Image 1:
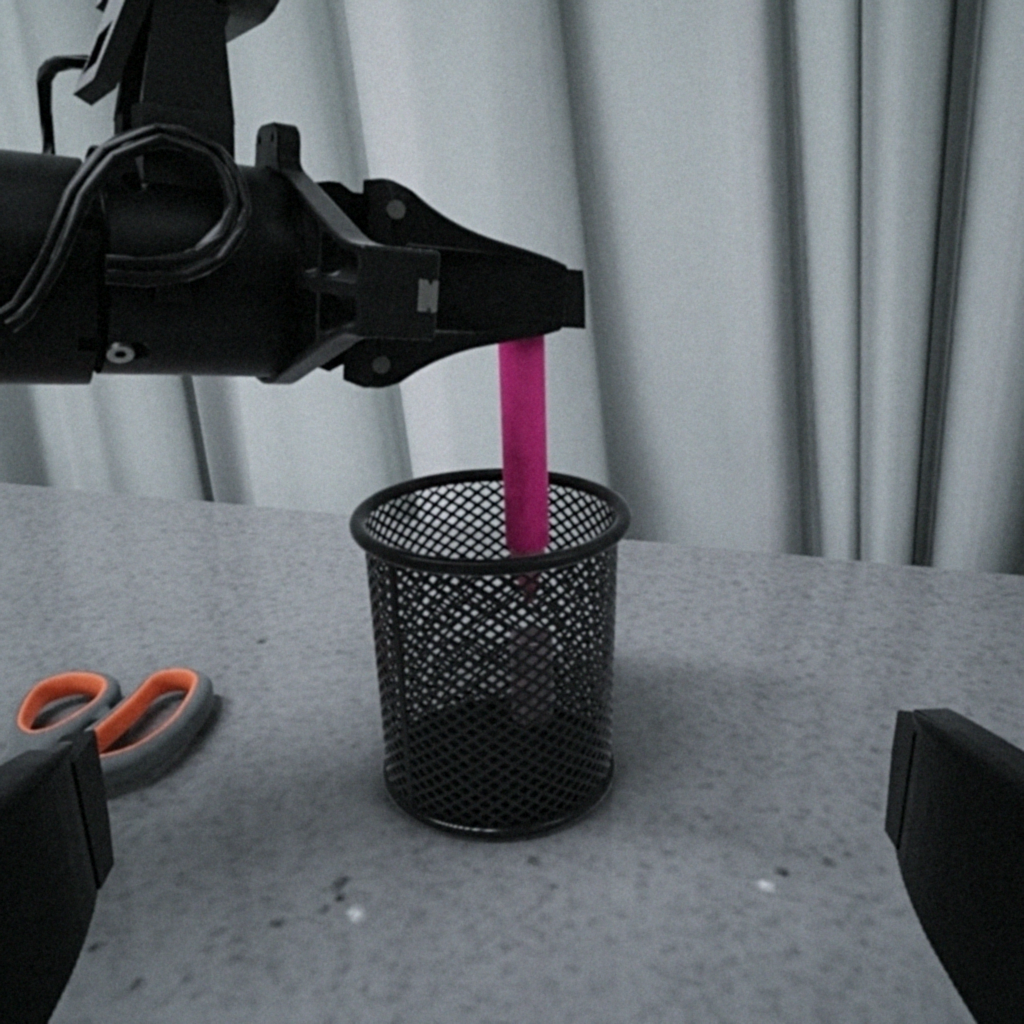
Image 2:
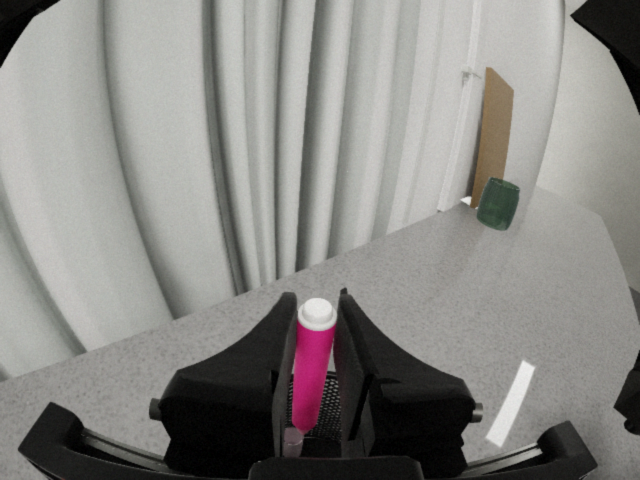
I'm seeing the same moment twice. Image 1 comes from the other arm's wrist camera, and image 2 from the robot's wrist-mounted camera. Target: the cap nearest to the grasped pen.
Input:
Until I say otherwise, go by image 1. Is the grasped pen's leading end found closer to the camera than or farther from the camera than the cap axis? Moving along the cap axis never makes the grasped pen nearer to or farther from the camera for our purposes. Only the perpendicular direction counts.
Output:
closer
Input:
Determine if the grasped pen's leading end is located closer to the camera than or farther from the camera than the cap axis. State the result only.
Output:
closer
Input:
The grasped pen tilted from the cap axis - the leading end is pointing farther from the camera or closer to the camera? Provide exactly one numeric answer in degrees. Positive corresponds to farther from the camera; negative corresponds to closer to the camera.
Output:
0
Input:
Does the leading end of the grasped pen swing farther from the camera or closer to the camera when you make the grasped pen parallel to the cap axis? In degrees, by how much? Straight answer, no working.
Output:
0°
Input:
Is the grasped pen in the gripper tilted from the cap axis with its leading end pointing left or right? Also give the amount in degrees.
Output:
1° right
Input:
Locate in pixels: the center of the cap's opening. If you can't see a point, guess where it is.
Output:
(531, 635)
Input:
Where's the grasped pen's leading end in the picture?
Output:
(529, 601)
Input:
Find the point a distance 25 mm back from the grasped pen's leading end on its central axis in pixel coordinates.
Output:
(527, 537)
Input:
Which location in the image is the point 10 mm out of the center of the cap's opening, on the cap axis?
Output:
(530, 611)
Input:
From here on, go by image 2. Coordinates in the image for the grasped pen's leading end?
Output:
(302, 433)
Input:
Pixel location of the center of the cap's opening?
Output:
(292, 435)
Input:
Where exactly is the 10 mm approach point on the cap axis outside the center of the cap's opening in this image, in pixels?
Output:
(293, 430)
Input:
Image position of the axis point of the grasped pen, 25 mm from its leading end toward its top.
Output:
(304, 418)
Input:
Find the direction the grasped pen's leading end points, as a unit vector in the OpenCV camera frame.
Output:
[-0.09, 0.87, 0.48]
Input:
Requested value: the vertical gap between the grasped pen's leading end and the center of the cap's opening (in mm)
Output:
17.6
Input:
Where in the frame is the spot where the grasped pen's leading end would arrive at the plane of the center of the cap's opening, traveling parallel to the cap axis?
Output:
(301, 441)
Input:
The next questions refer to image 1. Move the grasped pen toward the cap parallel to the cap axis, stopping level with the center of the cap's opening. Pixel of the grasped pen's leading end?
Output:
(529, 645)
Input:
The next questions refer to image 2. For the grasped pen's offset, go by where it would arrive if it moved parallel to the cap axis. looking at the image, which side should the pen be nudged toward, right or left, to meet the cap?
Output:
left
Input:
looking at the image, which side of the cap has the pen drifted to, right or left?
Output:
right
